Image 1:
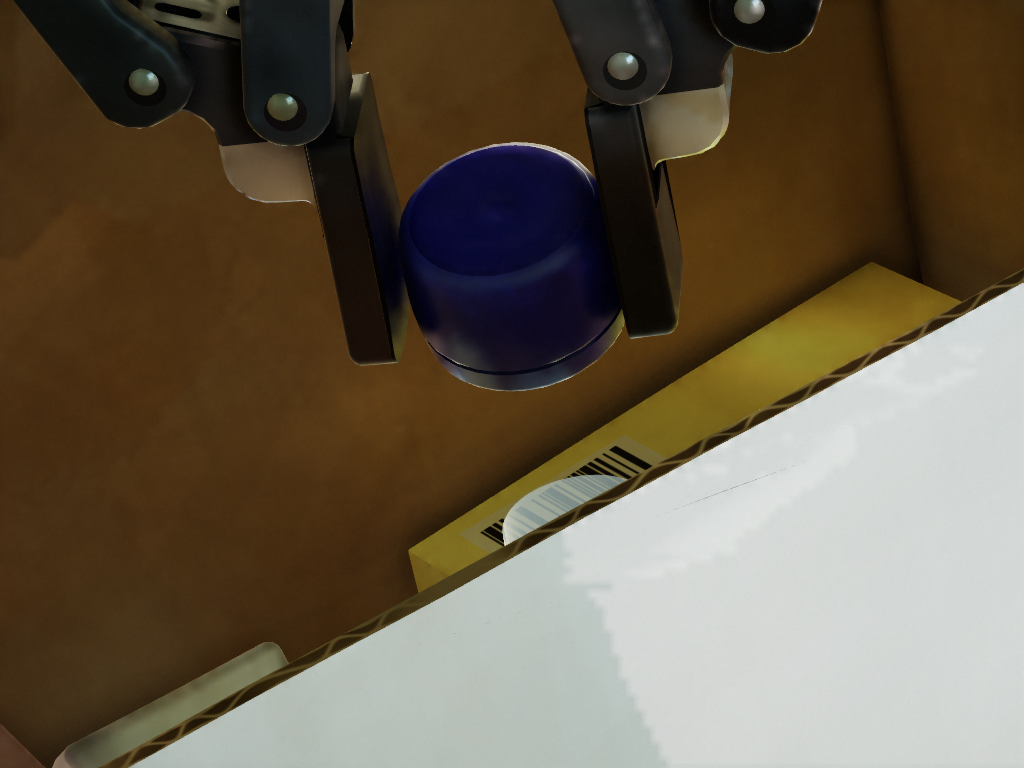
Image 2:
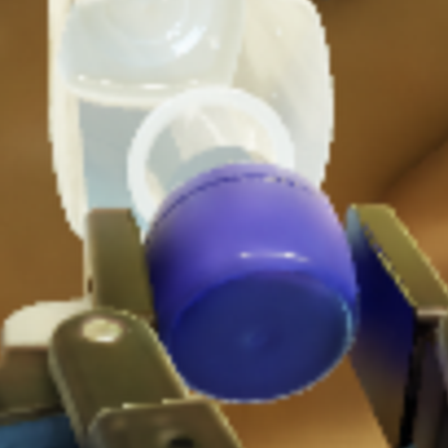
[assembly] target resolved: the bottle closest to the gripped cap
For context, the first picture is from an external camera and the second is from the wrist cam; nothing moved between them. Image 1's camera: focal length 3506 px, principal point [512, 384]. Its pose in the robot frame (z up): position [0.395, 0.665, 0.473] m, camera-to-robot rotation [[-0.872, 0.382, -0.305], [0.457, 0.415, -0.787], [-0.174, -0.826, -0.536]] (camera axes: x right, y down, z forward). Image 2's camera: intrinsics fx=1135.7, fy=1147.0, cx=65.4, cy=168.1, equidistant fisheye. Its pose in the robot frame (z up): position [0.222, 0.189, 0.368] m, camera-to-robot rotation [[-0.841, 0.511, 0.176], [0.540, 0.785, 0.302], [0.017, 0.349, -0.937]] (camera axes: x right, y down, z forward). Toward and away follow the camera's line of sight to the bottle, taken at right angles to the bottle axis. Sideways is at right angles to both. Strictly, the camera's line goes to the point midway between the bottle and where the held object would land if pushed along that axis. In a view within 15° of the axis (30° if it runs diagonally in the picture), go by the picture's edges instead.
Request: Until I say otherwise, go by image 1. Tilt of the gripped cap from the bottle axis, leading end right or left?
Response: right

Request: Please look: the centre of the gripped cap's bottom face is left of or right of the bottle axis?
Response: left

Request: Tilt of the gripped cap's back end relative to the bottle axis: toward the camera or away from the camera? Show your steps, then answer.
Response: If it were straight, the gripped cap would be seen about 59° from end-on
It's seen about 44° from end-on
Its back end leans 59 - 44 = 15° toward the camera, so its leading end points away from the camera
So: toward

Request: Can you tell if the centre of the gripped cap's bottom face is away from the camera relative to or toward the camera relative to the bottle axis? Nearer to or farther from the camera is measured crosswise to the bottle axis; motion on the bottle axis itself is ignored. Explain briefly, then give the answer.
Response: Image 1: leading end at [528, 315], bottle at [578, 519]
Image 2: leading end at [240, 239], bottle at [224, 205]
Let g be the gap along the axis, d the offset away from image 1's camera, and s the offset to the right in image 1
s ≈ -1.2 mm
In image 1 it looks 30.2 mm out along the axis: 0.82 g + 0.57 d = 30.2
In image 2 it looks 5.7 mm out along the axis: 0.41 g - 0.9 d + 0.18 s = 5.7
Solving: g = 31.4 mm, d = 7.8 mm
So: away
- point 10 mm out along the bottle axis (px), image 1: [567, 463]
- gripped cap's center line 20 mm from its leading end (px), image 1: [500, 220]
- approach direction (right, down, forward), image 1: [0.17, 0.83, 0.54]
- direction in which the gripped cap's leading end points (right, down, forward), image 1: [0.20, 0.65, 0.73]
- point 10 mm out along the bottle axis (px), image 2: [233, 227]
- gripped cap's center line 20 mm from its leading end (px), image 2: [257, 328]
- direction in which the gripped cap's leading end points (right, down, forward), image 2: [-0.01, -0.58, 0.82]
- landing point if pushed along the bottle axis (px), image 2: [212, 167]
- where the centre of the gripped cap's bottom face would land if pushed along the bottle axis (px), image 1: [564, 492]

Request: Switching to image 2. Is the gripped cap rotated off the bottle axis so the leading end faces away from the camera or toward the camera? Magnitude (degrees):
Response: toward, 14°

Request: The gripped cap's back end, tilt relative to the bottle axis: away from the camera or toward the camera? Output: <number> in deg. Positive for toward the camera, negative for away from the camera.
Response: -14
